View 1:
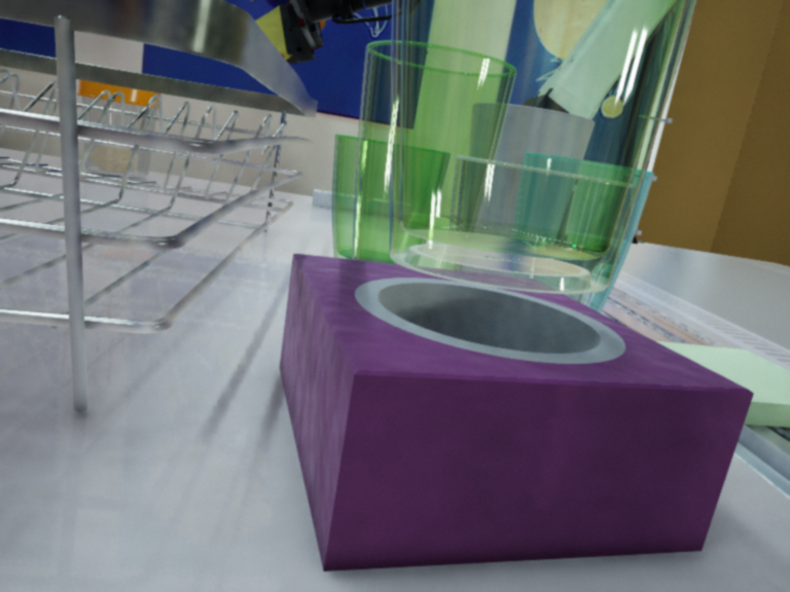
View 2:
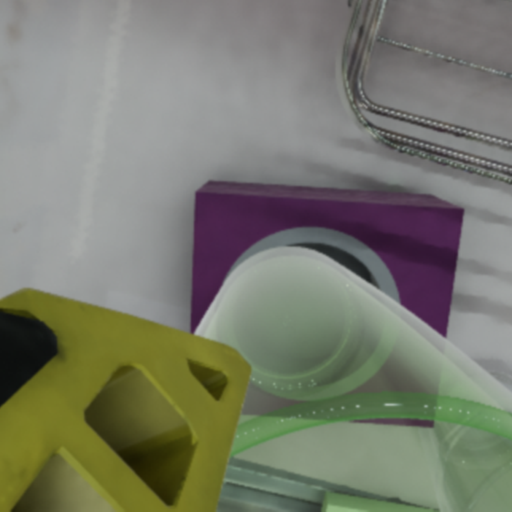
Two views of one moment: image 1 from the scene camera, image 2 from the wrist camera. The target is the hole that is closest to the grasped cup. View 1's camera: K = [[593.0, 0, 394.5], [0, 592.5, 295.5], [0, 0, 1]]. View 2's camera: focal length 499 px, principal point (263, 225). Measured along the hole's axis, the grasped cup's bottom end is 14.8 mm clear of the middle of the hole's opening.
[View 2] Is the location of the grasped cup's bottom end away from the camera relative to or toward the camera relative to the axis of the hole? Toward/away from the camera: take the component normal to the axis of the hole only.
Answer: Toward
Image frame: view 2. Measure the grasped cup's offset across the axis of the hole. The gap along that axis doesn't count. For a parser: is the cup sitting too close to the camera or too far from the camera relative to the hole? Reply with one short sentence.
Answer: It is too close to the camera.
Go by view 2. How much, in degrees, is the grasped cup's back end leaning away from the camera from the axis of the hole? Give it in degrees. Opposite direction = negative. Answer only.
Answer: -1
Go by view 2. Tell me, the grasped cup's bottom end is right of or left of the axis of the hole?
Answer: Left
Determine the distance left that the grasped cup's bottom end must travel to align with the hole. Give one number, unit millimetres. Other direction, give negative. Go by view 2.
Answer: -8.4
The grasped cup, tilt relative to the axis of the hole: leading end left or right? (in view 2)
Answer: Left
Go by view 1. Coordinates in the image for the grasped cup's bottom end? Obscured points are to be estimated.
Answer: (495, 271)
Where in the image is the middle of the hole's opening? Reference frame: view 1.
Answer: (486, 312)
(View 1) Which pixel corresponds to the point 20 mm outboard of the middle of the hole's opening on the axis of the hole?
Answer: (500, 248)
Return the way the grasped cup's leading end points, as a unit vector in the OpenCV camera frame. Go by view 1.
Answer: [-0.12, 0.97, 0.20]
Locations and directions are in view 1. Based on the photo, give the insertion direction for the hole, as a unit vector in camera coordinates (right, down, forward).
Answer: [-0.16, 0.96, 0.24]
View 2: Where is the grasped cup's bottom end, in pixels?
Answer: (288, 317)
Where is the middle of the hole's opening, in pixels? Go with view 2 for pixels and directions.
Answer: (308, 316)
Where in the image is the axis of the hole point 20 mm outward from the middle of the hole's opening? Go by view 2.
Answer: (311, 335)
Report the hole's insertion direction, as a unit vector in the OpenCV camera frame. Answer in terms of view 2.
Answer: [0.02, -0.19, 0.98]
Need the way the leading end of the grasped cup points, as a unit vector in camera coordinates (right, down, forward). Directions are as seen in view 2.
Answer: [-0.03, -0.17, 0.98]
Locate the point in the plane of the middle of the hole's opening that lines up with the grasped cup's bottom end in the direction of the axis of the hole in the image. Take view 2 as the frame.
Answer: (287, 305)
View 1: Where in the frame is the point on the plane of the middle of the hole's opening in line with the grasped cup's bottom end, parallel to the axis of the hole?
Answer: (485, 321)
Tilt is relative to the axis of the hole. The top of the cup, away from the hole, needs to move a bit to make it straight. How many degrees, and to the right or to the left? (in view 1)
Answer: 3° to the right
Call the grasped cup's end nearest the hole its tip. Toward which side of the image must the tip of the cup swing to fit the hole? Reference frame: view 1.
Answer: Left
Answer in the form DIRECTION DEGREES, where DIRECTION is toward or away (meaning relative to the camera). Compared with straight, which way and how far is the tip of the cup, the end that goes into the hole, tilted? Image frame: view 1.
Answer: toward 2
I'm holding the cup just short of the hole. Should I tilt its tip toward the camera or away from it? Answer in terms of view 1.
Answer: Away from the camera.
